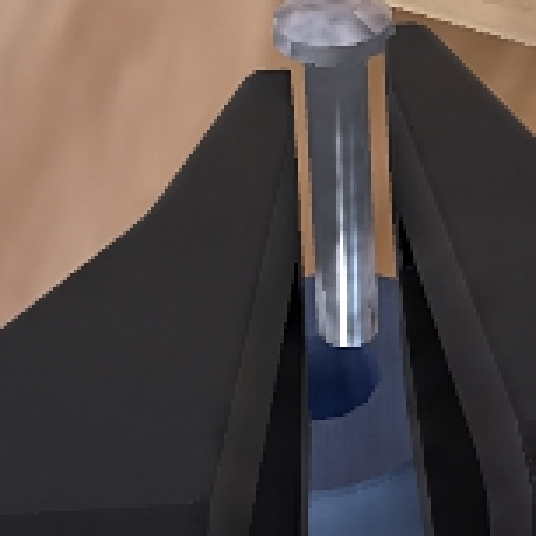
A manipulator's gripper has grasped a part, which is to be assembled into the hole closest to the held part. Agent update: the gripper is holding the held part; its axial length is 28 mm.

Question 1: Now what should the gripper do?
Tilt the part's tail end 9 degrees left and 8 degrees closer to the camera, pivoting on its leading end. Move the part 3 mm left and 4 mm farther from the camera. Then guide it straight in.
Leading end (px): (348, 328)
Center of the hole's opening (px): (324, 376)
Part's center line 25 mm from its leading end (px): (334, 35)
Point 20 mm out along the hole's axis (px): (277, 189)
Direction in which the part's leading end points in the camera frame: [0.04, 0.89, 0.45]
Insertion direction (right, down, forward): [0.17, 0.80, 0.58]
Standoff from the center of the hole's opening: 9 mm
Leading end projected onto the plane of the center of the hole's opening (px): (366, 405)
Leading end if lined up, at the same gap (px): (305, 300)
